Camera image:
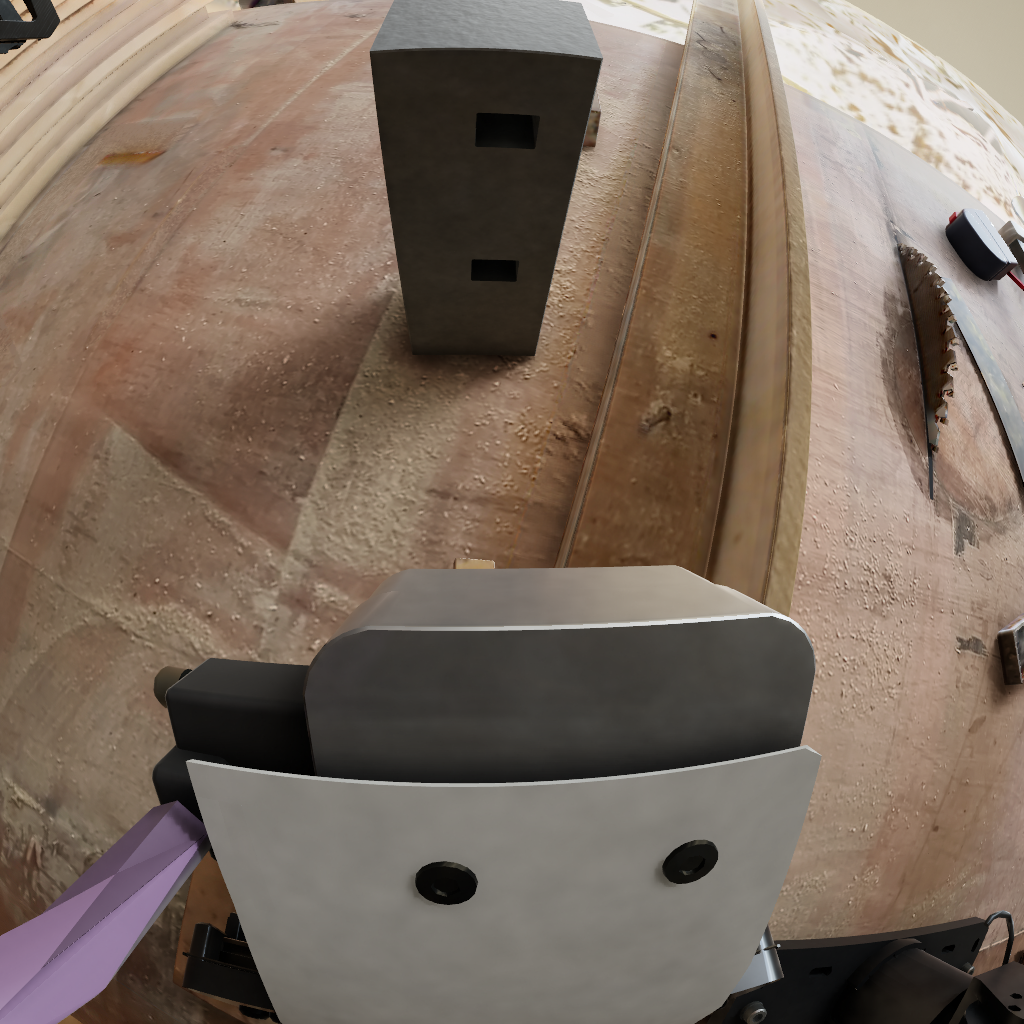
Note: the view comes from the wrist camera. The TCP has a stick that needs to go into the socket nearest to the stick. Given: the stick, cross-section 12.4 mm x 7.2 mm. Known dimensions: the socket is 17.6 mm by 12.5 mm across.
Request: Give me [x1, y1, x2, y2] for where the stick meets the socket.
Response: [310, 190, 730, 610]
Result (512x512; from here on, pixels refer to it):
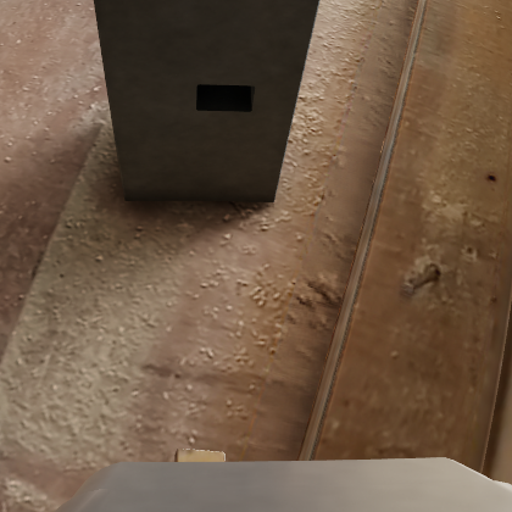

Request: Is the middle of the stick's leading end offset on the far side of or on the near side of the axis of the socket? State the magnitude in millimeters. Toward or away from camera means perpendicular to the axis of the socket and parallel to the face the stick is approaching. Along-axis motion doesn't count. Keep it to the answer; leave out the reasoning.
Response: 11.0 mm to the far side

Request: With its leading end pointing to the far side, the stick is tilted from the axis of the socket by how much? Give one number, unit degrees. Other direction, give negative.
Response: 1

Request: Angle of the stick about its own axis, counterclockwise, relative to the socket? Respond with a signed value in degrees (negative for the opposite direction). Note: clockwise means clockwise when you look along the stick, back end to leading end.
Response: -6
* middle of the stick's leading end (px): (199, 451)
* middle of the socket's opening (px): (225, 98)
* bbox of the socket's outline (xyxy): [196, 84, 255, 111]
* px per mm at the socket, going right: 3.3
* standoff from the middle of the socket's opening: 106.3 mm
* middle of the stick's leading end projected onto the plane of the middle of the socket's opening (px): (201, 120)
